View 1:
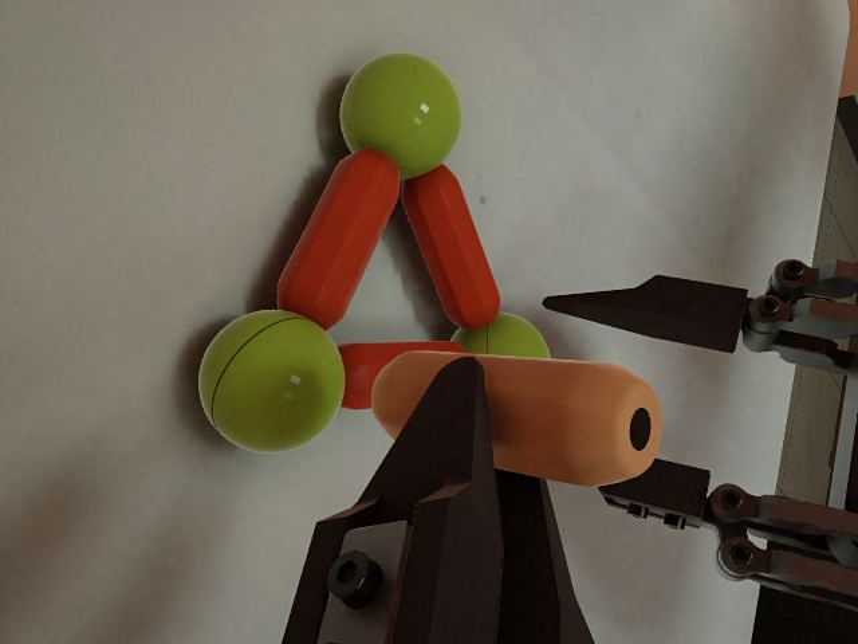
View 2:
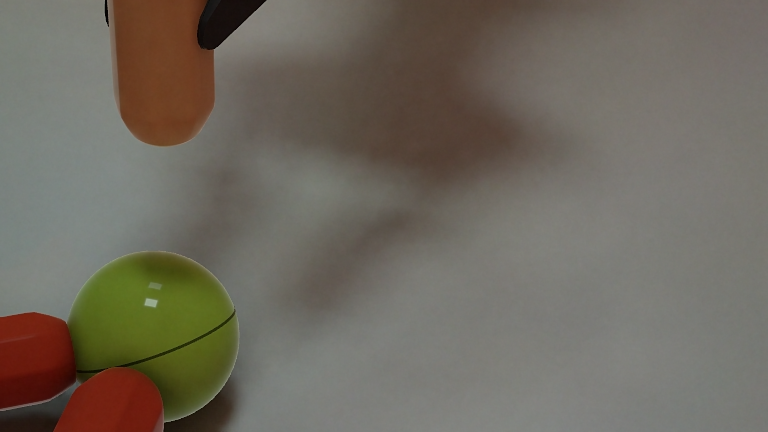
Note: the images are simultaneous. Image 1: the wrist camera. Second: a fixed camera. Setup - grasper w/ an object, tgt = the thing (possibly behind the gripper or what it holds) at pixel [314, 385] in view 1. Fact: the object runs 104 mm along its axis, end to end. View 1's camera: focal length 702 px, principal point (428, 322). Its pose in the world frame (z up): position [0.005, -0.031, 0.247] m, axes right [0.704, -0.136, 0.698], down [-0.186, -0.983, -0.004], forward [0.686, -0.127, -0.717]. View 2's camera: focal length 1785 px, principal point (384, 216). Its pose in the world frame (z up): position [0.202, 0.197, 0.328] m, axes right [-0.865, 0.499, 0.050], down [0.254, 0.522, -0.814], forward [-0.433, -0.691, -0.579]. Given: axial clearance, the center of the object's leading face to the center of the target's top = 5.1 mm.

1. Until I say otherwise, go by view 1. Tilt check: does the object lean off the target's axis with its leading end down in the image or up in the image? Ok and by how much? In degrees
1 deg up

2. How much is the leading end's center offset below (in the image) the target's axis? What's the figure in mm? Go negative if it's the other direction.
-0.1

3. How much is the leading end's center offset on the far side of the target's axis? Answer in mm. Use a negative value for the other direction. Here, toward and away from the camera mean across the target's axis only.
-4.1

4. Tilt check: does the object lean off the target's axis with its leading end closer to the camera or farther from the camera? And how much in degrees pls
1 deg closer
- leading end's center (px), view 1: (312, 384)
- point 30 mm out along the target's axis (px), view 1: (404, 394)
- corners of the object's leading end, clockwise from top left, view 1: (272, 336), (351, 337), (348, 428), (269, 436)
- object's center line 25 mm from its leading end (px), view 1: (389, 395)
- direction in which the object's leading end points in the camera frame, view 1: [-0.71, -0.02, 0.71]
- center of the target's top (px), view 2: (150, 268)
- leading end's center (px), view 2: (171, 246)
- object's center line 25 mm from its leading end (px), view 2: (166, 136)
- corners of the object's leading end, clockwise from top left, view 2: (108, 224), (211, 209), (236, 267), (129, 285)
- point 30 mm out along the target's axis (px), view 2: (146, 139)
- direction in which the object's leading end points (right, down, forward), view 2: [-0.03, 0.82, 0.57]
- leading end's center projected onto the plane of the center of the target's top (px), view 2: (172, 266)
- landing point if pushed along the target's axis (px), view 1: (299, 383)
